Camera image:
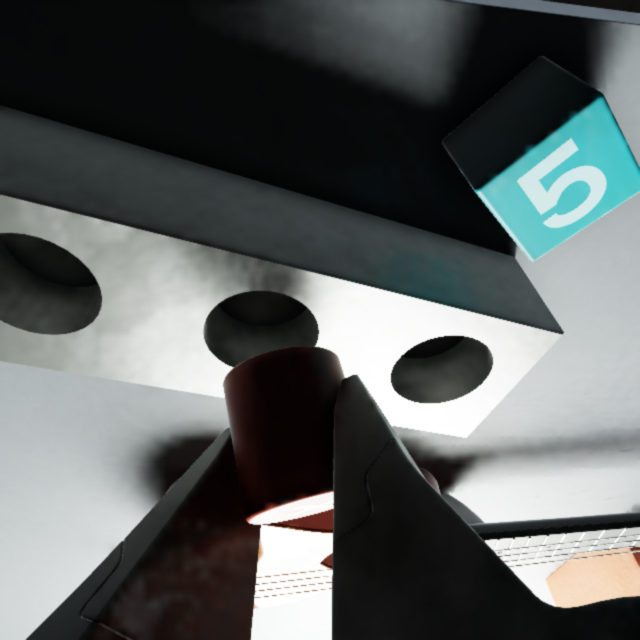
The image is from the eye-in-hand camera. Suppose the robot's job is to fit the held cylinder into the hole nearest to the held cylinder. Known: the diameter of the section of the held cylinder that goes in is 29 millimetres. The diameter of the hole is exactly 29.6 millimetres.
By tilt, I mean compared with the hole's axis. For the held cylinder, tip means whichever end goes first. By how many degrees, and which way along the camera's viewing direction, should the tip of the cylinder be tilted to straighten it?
19° away from the camera
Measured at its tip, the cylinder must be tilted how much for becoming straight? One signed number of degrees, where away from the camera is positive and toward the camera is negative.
+19°
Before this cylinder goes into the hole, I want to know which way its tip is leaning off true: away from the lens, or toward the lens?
Toward the lens
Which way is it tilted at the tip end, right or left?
left
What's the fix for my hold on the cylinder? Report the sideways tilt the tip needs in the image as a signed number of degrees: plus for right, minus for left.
12°
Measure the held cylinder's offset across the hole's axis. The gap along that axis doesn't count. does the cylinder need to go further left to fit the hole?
yes
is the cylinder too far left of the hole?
no
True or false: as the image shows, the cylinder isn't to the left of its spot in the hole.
True
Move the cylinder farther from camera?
No
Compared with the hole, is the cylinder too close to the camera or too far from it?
Too far
